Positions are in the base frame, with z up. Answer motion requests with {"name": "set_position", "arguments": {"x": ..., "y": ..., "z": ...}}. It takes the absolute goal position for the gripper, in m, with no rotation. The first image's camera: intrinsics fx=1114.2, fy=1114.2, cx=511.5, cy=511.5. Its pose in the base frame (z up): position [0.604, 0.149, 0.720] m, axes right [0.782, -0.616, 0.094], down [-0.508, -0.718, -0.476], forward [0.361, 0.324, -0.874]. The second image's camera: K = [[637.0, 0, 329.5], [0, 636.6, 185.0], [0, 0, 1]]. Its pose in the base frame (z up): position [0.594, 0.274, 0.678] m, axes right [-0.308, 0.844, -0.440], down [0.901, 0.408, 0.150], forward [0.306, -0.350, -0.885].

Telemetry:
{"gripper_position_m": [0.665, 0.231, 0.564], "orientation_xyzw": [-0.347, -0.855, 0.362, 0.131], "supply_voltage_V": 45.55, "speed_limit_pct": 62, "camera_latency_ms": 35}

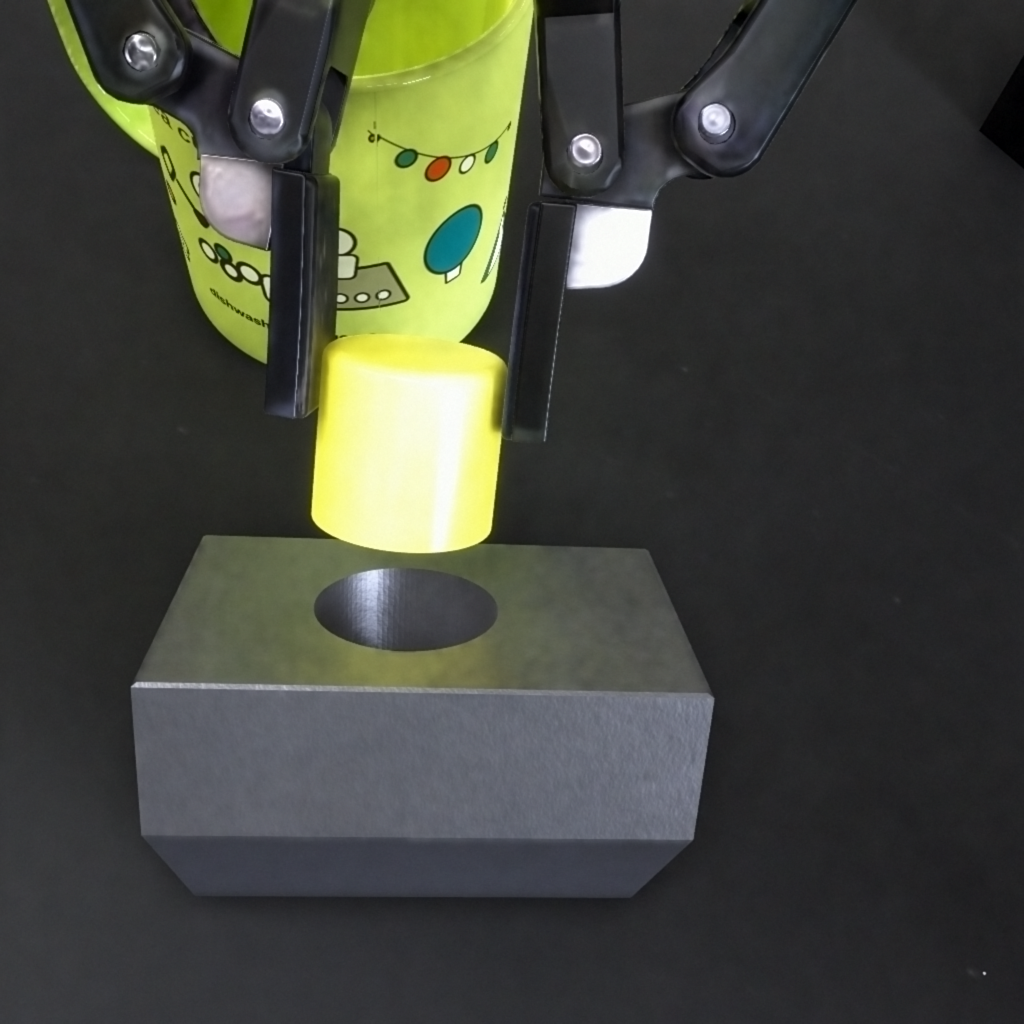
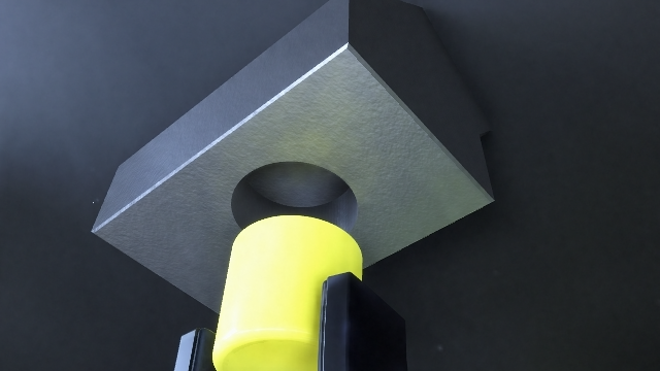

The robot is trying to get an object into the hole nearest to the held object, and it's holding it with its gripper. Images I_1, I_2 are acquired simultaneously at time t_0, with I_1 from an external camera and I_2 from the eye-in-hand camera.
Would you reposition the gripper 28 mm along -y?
{"name": "set_position", "arguments": {"x": 0.665, "y": 0.203, "z": 0.564}}
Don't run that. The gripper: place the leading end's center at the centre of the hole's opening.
{"name": "set_position", "arguments": {"x": 0.659, "y": 0.221, "z": 0.552}}
